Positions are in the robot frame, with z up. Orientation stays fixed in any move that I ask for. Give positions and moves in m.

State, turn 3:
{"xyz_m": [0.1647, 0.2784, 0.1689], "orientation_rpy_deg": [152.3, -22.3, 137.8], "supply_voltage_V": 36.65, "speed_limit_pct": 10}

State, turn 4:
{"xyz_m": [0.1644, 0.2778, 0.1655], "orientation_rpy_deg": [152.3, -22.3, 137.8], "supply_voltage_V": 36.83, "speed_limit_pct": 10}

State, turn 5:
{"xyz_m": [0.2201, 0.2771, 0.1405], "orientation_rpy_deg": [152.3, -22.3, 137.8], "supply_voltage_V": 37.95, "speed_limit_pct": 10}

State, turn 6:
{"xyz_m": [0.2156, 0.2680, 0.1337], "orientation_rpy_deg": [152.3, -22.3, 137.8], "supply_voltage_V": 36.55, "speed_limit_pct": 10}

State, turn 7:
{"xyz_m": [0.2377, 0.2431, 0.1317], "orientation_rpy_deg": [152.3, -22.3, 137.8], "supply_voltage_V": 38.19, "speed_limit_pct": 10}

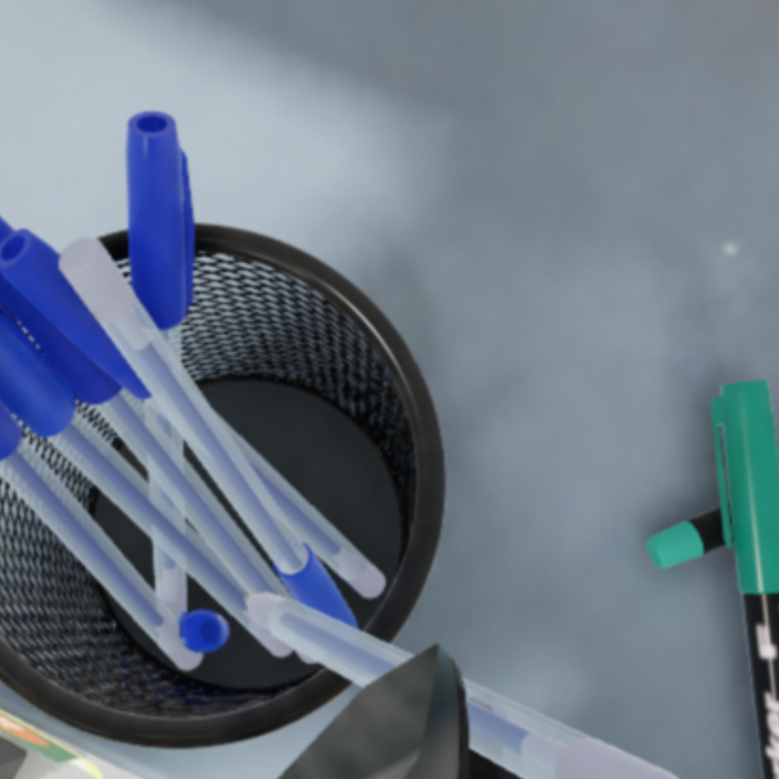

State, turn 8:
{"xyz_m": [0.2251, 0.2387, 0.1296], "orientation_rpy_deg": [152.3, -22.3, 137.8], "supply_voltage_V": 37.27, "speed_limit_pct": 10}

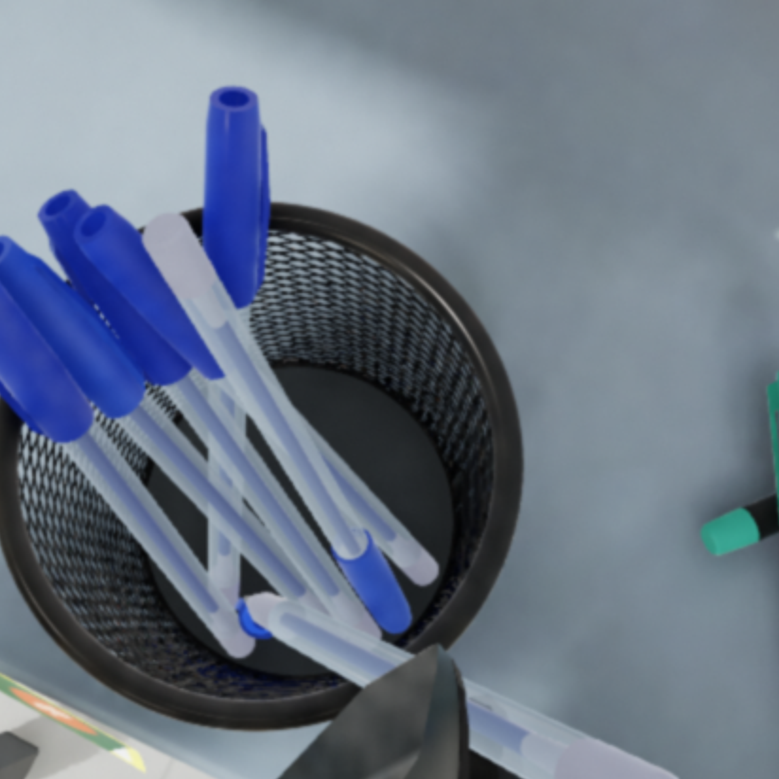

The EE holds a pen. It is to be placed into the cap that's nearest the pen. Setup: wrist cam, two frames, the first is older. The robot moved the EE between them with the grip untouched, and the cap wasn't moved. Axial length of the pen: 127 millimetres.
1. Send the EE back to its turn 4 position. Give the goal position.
[0.1644, 0.2778, 0.1655]
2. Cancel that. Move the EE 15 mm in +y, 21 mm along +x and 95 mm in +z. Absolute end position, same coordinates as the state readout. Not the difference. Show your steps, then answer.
Now at [0.2251, 0.2387, 0.1296]
Move by [0.0210, 0.0150, 0.0950]
x: 0.2251 + 0.0210 = 0.2461
y: 0.2387 + 0.0150 = 0.2537
z: 0.1296 + 0.0950 = 0.2246
=> [0.2461, 0.2537, 0.2246]
